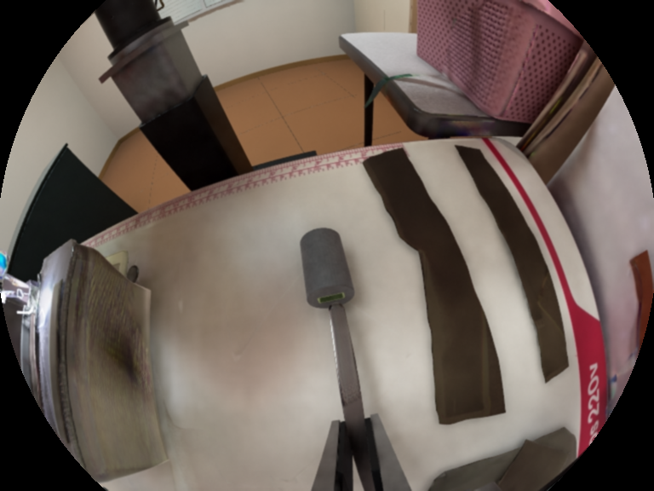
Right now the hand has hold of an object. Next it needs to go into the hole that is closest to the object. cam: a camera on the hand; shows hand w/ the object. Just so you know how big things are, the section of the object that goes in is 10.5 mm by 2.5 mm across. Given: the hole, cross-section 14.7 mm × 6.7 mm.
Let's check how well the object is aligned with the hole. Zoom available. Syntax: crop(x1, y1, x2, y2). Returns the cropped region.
crop(280, 270, 380, 370)
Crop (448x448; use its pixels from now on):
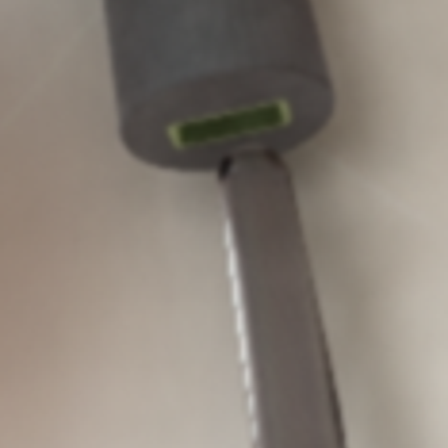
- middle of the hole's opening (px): [229, 125]
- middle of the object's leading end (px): [247, 144]
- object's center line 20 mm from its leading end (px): [272, 280]
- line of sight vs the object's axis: 65.0°
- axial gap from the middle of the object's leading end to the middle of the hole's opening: 2.6 mm
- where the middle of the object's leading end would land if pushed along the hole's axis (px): [243, 128]

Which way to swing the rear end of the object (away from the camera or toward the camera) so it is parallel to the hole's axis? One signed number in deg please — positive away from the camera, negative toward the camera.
0.2

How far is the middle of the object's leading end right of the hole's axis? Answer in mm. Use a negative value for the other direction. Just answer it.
1.8

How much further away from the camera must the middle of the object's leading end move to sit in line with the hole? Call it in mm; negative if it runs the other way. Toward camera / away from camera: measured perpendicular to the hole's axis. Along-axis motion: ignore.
-1.8

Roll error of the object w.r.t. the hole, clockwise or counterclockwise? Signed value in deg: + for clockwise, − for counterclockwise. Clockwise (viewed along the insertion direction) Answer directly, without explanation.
8.4
